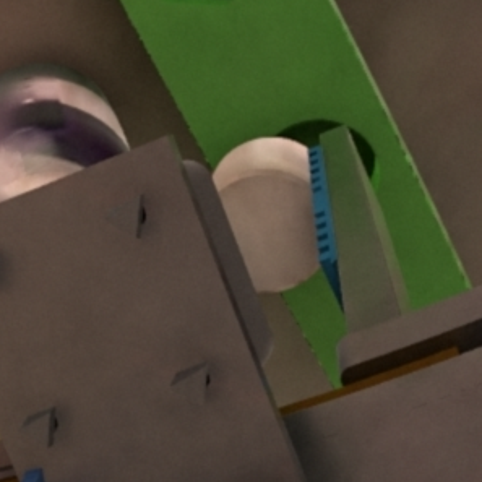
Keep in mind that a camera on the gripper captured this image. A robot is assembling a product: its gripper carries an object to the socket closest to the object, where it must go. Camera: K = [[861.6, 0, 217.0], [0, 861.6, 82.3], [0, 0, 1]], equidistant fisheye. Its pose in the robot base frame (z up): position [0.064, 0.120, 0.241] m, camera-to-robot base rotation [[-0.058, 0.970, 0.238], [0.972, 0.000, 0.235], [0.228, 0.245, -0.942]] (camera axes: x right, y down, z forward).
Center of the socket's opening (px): (317,177)
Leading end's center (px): (270,195)
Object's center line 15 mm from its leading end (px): (265,219)
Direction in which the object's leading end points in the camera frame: [0.12, -0.20, 0.97]
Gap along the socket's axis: 23.2 mm
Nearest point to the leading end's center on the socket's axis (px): (317,213)
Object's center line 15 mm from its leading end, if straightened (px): (266,221)
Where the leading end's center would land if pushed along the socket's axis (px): (274,161)
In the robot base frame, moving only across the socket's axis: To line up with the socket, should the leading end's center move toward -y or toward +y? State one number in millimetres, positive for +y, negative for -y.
10.1
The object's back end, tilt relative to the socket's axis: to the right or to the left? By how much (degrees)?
1° left
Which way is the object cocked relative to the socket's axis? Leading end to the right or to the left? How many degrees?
1° right
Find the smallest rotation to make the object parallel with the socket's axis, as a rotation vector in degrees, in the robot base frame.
[-1, 1, 1]
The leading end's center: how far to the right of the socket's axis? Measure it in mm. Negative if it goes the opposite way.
-10.6
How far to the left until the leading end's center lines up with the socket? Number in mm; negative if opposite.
-10.6
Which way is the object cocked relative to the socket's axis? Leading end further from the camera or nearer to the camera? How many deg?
2° further
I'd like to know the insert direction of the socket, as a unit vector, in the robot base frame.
[0.00, 0.33, -0.94]
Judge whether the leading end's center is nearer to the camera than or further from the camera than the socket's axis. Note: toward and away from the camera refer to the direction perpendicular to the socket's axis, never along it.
Nearer
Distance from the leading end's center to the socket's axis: 11.2 mm
